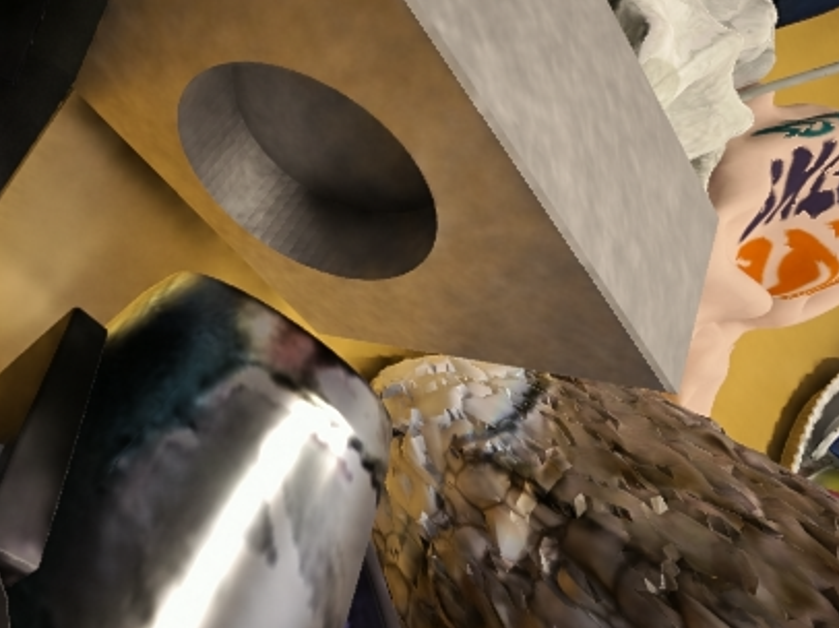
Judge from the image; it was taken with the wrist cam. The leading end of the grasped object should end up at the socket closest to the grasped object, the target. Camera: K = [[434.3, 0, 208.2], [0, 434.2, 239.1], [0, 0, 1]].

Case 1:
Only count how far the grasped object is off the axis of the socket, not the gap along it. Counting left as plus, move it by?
18.1 mm

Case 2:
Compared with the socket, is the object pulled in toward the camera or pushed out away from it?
Pushed out

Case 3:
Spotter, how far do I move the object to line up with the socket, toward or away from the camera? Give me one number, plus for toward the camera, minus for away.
+7.9 mm

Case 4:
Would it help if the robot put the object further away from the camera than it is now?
No
